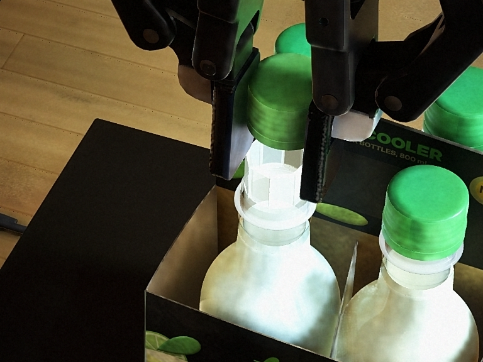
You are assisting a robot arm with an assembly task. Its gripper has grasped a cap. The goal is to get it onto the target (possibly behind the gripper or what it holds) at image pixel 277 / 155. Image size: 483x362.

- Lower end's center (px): (288, 119)
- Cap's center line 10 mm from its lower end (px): (289, 97)
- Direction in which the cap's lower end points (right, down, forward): [-0.01, 0.66, 0.75]
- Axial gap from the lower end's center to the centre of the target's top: 14.7 mm
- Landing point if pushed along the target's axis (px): (286, 153)
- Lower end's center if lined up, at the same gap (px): (279, 121)
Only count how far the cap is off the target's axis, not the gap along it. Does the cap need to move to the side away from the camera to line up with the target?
No
